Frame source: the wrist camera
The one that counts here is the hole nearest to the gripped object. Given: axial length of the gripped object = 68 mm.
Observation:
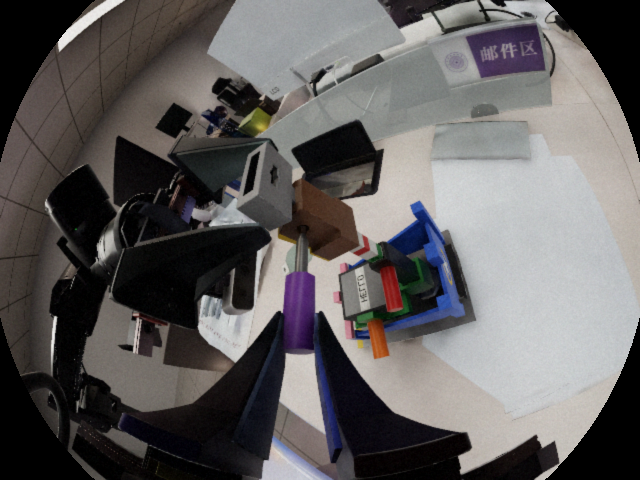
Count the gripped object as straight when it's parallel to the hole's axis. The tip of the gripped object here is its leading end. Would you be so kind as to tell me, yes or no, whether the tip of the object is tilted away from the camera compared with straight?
Yes
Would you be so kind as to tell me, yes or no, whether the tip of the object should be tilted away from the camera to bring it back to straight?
No
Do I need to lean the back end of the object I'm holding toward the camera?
No.
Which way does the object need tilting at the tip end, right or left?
Left
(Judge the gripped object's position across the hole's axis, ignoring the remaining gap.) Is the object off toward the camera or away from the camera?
away from the camera
